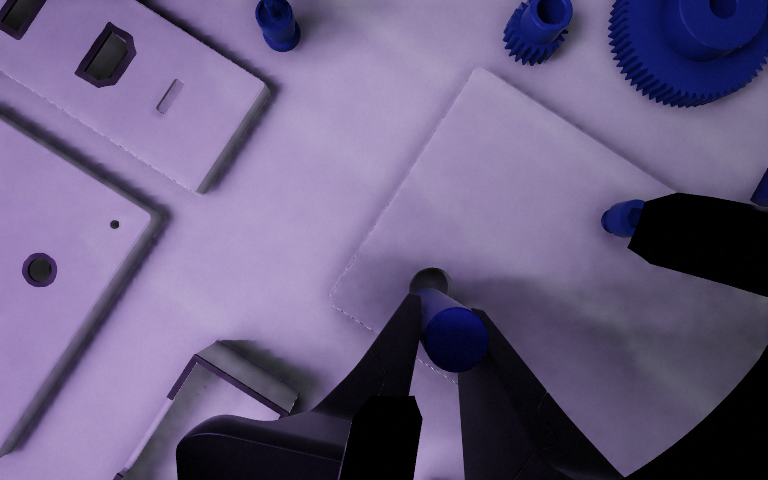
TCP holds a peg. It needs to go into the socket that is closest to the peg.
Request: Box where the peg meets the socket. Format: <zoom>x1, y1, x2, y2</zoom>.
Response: <zoom>350, 220, 500, 370</zoom>
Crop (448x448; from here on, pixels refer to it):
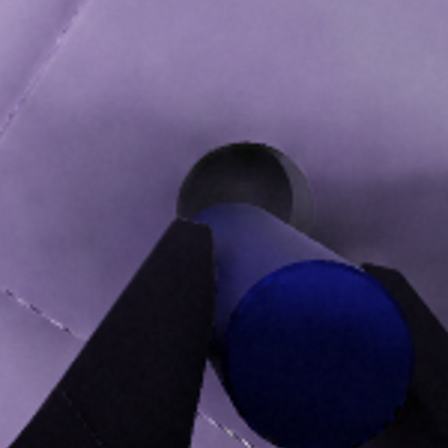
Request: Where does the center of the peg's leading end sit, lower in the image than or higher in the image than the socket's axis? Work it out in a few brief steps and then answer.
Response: Leading end at (232, 267), socket at (245, 210)
Gap along the axis ≈ 1.6 mm
Pushed straight in, it lands at (230, 265)
Its miss has a component of 54.5 px toward the bottom of the picture
Scale that way ≈ 8.11 px/mm
Offset = 54.5 / 8.11 = 6.7 mm
Answer: lower
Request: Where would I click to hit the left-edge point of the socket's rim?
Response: (177, 211)
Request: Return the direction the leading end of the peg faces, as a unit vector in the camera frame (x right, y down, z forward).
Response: [-0.04, 0.02, 1.00]
